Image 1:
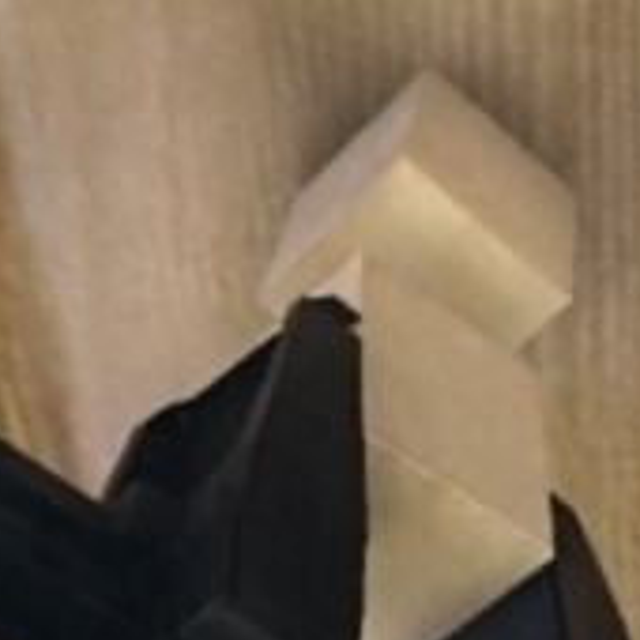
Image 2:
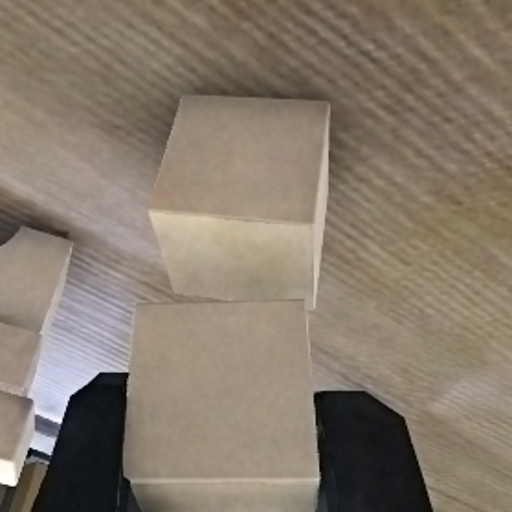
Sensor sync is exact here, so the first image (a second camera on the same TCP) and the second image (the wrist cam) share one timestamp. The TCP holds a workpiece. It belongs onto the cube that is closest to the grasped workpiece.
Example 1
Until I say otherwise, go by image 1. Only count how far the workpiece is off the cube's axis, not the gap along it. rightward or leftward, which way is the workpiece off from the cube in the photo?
leftward
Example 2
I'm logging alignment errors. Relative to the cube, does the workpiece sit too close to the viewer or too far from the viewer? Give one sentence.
It sits too far from the viewer.
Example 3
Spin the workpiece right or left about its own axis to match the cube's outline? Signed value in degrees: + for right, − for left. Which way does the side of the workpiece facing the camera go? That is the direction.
-1.0
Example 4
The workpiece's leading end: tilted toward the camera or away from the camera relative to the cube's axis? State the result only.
Toward
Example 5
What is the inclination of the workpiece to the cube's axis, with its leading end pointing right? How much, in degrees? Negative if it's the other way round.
-7.8
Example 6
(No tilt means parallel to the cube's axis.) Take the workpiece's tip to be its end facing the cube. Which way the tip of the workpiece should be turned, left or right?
It should be turned to the right.
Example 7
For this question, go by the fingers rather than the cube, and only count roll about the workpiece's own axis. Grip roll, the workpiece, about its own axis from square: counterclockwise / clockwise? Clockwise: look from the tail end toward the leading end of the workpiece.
Counterclockwise
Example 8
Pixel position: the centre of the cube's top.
x=412, y=301
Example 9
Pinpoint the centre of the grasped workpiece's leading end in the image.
x=373, y=378
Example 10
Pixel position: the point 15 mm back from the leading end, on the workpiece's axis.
x=371, y=466
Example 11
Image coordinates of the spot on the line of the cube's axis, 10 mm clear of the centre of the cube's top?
x=403, y=344
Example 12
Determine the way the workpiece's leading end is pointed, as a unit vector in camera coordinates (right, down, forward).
[-0.06, -0.53, 0.85]
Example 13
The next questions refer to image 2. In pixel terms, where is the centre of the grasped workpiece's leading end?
x=225, y=335
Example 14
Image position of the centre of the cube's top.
x=235, y=264
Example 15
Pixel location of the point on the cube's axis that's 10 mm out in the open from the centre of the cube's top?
x=226, y=311
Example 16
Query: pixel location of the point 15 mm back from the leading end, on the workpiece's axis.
x=225, y=416
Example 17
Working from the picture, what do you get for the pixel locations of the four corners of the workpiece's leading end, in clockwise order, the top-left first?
x=133, y=300, x=305, y=294, x=304, y=365, x=160, y=368
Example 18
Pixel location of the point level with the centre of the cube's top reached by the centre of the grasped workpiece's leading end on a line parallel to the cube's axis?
x=236, y=278
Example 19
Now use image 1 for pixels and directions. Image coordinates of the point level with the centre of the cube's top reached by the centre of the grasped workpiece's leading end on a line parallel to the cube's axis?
x=386, y=323
